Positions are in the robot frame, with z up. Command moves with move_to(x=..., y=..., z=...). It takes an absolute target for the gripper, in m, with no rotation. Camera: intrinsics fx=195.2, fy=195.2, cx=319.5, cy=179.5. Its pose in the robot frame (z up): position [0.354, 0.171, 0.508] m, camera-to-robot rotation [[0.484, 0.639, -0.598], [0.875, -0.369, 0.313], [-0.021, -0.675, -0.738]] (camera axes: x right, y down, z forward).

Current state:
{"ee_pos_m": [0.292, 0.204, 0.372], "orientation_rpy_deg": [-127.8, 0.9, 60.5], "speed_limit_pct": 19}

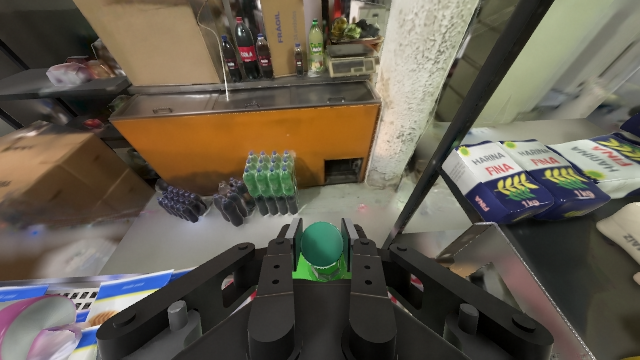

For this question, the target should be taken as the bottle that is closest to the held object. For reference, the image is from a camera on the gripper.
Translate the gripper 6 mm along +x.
move_to(x=0.298, y=0.204, z=0.372)

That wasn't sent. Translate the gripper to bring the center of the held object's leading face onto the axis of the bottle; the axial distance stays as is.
move_to(x=0.296, y=0.206, z=0.372)
